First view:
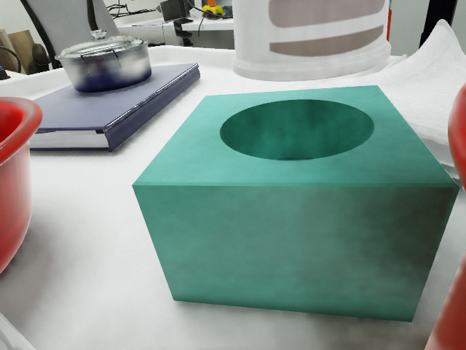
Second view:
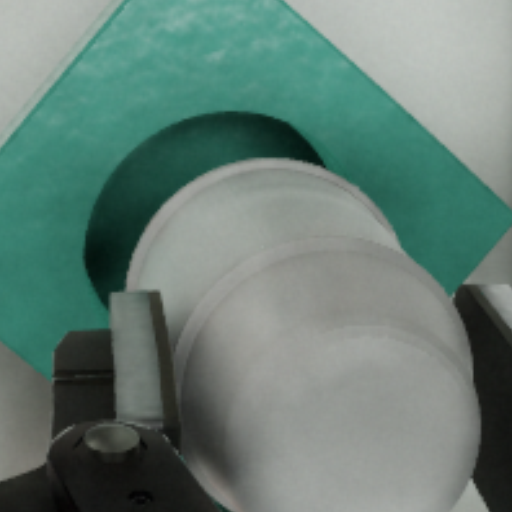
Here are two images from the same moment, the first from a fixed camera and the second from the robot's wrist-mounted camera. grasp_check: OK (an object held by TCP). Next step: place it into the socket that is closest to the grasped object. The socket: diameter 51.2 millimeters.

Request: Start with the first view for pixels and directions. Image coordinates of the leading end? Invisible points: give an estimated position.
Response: [306, 60]
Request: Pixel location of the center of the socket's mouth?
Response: [292, 123]
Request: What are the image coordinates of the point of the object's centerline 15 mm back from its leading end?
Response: [306, 3]
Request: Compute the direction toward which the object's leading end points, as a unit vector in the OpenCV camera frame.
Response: [0.13, 0.84, 0.53]
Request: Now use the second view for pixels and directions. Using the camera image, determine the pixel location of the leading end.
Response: [267, 300]
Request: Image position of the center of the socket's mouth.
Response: [231, 258]
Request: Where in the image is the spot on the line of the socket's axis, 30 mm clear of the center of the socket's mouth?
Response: [257, 297]
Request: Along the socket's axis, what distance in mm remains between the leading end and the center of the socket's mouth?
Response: 20.6 mm
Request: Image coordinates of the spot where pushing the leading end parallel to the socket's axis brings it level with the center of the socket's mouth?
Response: [248, 273]
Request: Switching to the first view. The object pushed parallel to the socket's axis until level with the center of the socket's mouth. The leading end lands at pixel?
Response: [305, 123]
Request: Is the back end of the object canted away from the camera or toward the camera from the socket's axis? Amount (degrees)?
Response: Toward, 0.7°
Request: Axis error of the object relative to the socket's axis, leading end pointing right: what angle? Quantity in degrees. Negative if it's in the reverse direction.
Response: 0.6
